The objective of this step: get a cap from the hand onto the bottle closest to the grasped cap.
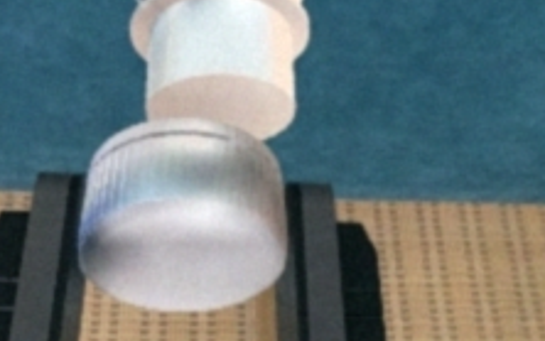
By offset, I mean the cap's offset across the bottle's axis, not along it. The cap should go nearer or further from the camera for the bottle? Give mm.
Nearer, 6.7 mm.

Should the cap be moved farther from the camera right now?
No

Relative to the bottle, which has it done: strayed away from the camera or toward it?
away

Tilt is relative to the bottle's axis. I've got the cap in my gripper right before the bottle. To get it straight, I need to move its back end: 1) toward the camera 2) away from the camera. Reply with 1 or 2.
2

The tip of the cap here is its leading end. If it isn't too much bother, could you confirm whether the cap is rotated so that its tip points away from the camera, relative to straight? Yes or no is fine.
Yes

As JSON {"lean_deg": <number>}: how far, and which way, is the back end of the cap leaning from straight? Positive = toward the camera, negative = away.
{"lean_deg": 11}

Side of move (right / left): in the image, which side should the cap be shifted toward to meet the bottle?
Right

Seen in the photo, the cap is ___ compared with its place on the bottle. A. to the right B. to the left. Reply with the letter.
B

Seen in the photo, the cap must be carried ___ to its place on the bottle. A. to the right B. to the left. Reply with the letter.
A
